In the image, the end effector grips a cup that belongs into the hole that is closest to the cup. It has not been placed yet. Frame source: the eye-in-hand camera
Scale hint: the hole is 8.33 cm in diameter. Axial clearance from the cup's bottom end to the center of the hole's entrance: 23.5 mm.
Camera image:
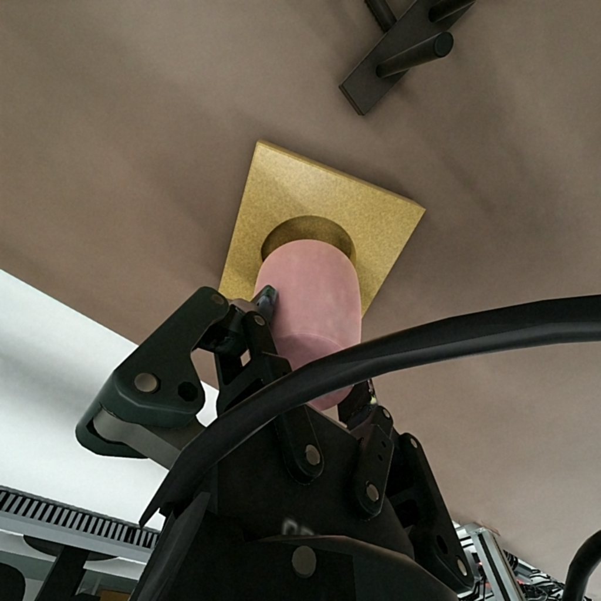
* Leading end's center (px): [307, 288]
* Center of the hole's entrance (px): [307, 263]
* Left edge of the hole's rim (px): [259, 269]
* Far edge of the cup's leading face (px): [312, 330]
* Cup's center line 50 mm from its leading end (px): [305, 320]
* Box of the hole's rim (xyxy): [258, 215, 356, 304]
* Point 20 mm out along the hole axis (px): [309, 274]
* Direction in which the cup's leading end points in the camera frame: [0.04, -0.46, 0.89]
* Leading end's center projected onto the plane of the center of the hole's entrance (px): [305, 274]
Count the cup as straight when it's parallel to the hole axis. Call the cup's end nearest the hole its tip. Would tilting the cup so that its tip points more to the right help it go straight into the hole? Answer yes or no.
no
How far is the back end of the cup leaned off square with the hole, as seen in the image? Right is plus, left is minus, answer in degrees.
-4°
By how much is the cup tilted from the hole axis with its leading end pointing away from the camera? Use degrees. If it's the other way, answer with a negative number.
6
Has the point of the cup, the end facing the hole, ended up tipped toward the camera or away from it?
Away from it
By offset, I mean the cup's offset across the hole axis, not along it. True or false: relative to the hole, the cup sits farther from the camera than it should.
True
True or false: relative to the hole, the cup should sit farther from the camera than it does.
False
